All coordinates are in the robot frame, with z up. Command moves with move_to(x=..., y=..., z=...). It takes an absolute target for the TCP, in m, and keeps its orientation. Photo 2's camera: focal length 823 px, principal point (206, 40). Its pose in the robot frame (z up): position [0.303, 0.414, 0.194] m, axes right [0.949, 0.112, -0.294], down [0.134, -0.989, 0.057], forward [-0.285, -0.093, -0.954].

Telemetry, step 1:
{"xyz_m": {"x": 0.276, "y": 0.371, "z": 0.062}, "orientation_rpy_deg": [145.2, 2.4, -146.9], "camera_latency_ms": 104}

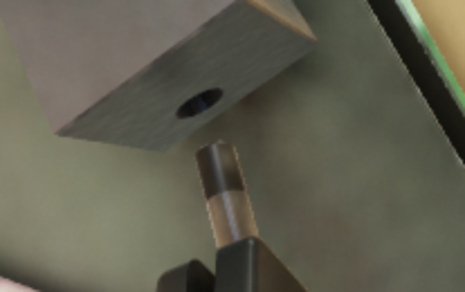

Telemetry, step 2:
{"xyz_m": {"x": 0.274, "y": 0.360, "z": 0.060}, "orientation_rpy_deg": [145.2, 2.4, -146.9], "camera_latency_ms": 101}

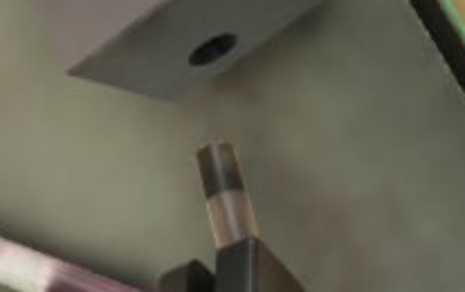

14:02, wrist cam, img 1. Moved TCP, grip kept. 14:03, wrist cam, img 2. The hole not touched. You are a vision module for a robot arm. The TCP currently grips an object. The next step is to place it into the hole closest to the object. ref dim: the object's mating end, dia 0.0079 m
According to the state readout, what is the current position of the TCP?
{"x": 0.274, "y": 0.360, "z": 0.060}

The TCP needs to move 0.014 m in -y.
move_to(x=0.274, y=0.346, z=0.060)

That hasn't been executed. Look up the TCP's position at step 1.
{"x": 0.276, "y": 0.371, "z": 0.062}
